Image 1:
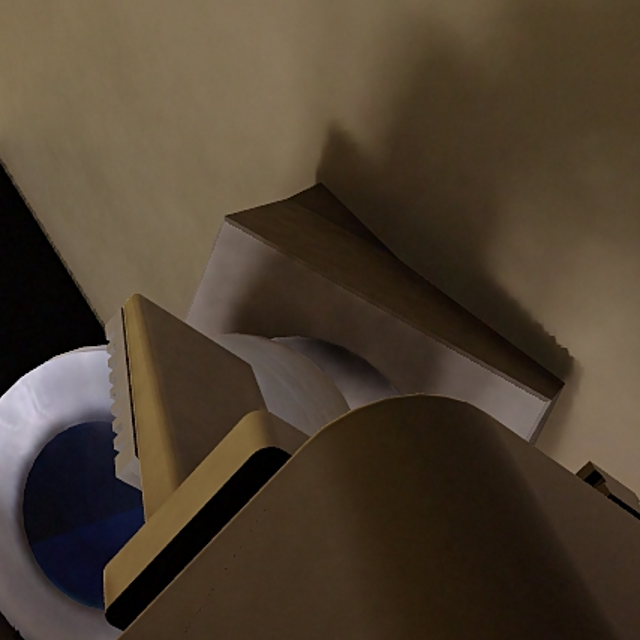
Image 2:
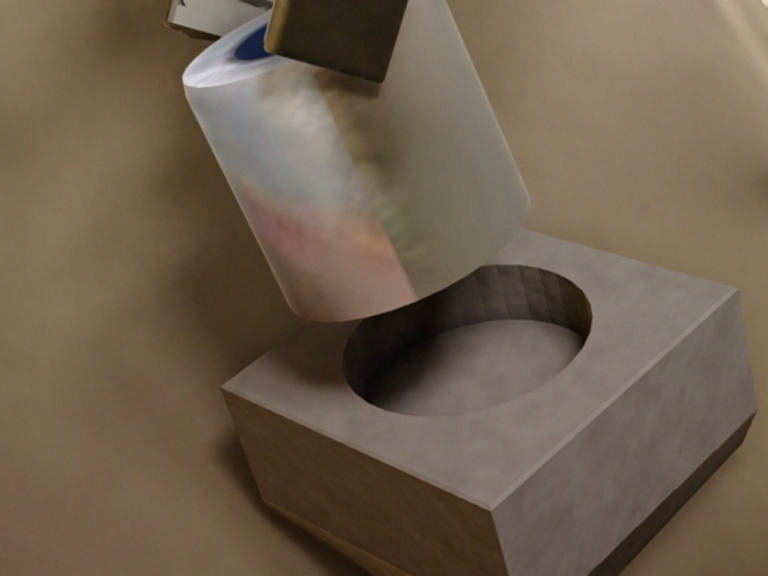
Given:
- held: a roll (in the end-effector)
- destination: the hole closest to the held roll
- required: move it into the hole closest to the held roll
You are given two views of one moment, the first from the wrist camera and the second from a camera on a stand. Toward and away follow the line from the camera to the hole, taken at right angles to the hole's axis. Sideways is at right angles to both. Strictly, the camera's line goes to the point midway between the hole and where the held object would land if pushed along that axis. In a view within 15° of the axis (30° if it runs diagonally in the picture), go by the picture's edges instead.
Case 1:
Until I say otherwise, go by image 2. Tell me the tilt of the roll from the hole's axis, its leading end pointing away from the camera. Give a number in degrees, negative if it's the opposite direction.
-8
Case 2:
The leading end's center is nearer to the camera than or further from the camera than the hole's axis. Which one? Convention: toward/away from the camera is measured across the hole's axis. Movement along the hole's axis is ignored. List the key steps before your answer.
Image 2: leading end at [408, 248], hole at [465, 335]
Image 1: leading end at [237, 469], hole at [306, 459]
Let g be the gap along the axis, d the offset away from image 2's camera, and s the offset to the right in image 2
s ≈ -7.0 mm
In image 2 it looks 21.2 mm out along the axis: 0.83 g + 0.55 d + 0.01 s = 21.2
In image 1 it looks 12.6 mm out along the axis: 0.52 g - 0.83 d + 0.2 s = 12.6
Solving: g = 26.0 mm, d = -0.6 mm
Answer: nearer
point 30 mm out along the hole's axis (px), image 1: [245, 505]
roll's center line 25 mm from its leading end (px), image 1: [182, 488]
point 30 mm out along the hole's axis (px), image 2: [434, 221]
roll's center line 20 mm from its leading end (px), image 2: [370, 167]
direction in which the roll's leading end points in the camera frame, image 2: [0.40, 0.84, 0.38]
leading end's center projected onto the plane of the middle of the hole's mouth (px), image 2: [435, 346]
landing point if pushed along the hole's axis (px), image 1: [290, 432]
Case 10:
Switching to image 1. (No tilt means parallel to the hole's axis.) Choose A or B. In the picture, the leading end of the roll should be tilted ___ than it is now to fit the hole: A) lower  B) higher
B
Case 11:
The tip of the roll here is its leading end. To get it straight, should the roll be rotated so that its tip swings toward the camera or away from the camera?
Toward the camera
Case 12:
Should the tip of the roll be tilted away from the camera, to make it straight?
No
